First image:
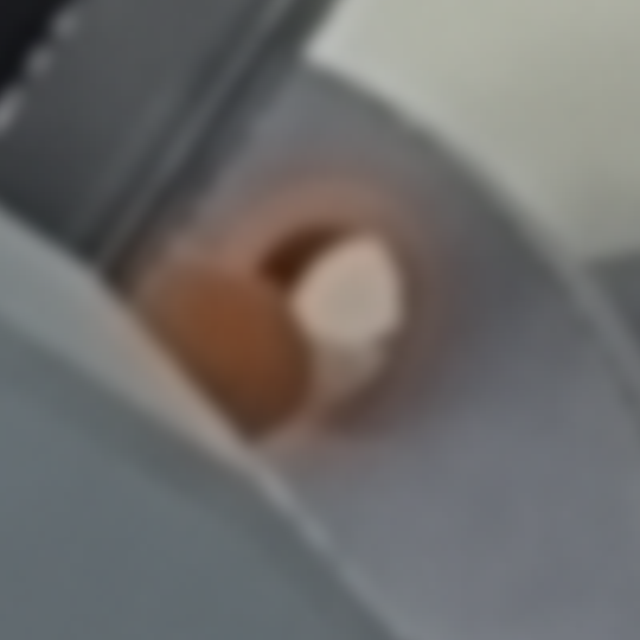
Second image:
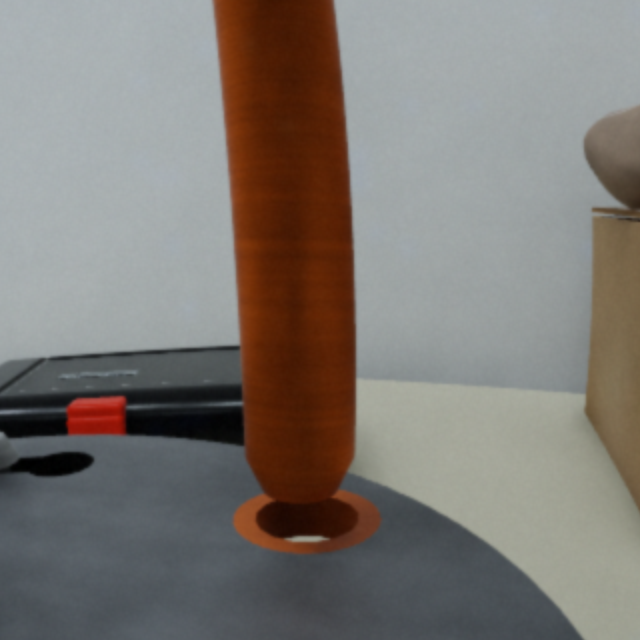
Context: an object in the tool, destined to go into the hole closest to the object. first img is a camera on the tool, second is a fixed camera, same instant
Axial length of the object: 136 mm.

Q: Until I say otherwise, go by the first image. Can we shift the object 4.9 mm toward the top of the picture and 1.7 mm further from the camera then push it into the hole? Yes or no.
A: Yes. It's already straight, so go ahead.
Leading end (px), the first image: (262, 373)
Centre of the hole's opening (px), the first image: (316, 313)
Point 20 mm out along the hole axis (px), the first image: (142, 256)
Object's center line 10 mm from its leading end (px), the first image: (175, 346)
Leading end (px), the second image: (300, 487)
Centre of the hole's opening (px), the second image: (306, 517)
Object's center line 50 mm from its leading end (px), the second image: (274, 14)
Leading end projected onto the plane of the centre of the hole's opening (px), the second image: (300, 537)
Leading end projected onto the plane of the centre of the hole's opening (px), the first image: (314, 388)
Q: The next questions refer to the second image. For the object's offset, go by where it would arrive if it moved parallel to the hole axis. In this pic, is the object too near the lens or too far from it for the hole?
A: Too near
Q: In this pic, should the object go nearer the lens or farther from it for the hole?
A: Farther
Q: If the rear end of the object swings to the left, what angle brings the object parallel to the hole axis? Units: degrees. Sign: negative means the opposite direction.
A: 0.8
